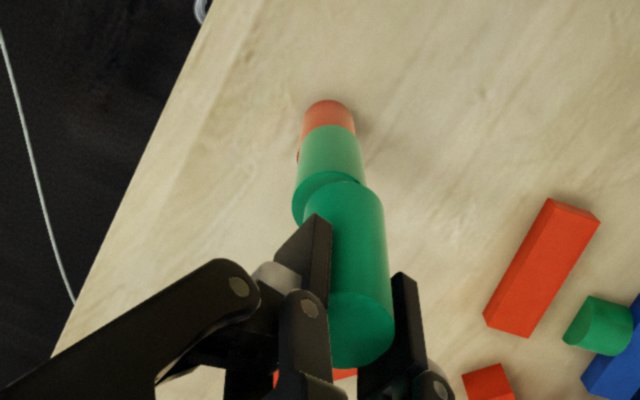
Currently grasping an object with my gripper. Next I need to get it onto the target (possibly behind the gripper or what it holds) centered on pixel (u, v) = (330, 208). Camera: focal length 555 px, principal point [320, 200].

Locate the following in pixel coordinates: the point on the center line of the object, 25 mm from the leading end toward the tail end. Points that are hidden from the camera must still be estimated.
[343, 256]
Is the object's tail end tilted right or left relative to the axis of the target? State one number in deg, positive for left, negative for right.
2
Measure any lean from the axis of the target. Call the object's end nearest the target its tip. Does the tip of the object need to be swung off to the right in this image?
No.
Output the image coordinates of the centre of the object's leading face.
[344, 215]
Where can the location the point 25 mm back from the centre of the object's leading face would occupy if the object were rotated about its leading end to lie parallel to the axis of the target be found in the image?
[346, 248]
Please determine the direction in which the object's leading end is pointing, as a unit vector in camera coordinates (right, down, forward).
[0.05, -0.53, 0.85]
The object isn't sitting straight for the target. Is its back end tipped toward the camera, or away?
Away
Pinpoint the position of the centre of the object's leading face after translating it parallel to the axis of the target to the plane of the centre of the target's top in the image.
[344, 210]
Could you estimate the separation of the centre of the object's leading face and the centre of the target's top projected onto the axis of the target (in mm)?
3.9
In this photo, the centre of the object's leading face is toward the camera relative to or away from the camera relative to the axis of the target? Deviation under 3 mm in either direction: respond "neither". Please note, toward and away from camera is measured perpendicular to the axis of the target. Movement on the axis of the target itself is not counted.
neither
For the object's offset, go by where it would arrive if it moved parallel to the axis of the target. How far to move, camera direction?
1.2 mm toward the camera.
